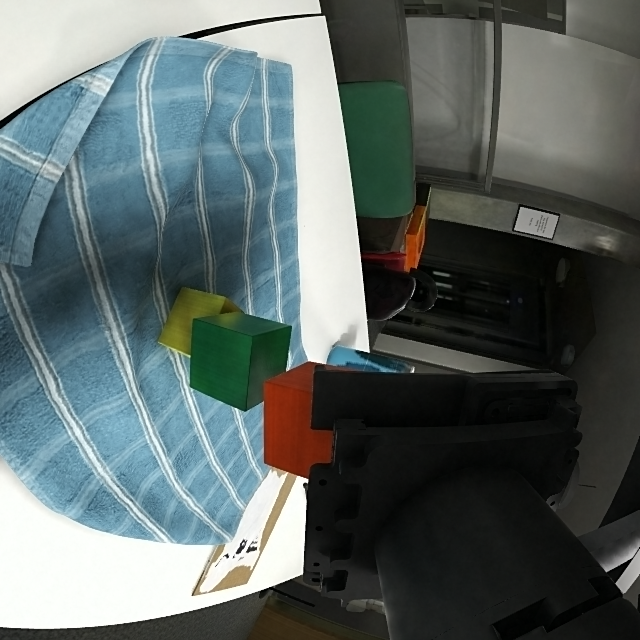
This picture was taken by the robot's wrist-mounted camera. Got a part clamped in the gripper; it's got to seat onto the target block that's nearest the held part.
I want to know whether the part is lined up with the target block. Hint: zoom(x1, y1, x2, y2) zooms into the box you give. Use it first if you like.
zoom(110, 270, 390, 550)
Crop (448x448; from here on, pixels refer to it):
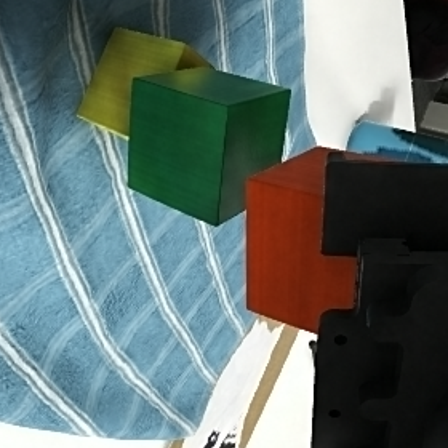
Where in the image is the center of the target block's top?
(256, 154)
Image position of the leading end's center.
(283, 223)
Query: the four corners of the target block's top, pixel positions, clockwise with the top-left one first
(227, 105), (292, 88), (279, 191), (217, 229)
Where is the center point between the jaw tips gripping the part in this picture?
(341, 225)
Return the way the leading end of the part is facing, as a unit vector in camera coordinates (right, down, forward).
[-0.90, -0.11, 0.42]
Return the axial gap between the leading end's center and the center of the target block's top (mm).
26.0
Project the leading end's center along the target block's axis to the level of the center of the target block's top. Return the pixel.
(225, 202)
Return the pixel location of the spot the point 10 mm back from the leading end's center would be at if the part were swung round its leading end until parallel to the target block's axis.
(307, 232)
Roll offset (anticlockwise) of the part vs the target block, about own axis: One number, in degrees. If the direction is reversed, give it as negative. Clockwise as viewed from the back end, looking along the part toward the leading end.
-0.1
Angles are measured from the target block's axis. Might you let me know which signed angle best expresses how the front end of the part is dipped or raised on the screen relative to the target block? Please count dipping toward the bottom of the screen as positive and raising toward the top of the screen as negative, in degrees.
+4.1°
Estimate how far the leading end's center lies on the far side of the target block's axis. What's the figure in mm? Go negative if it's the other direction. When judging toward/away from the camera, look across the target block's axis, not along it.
-12.4
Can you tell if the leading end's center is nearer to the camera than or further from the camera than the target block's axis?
Nearer
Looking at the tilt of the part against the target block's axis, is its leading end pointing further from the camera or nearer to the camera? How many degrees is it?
4.6° further
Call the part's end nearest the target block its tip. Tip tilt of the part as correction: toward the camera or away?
As correction, the tip should be tilted 4.6° toward the camera.
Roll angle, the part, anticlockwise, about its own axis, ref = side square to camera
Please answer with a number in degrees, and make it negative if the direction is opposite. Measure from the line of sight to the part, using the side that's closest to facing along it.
27.5
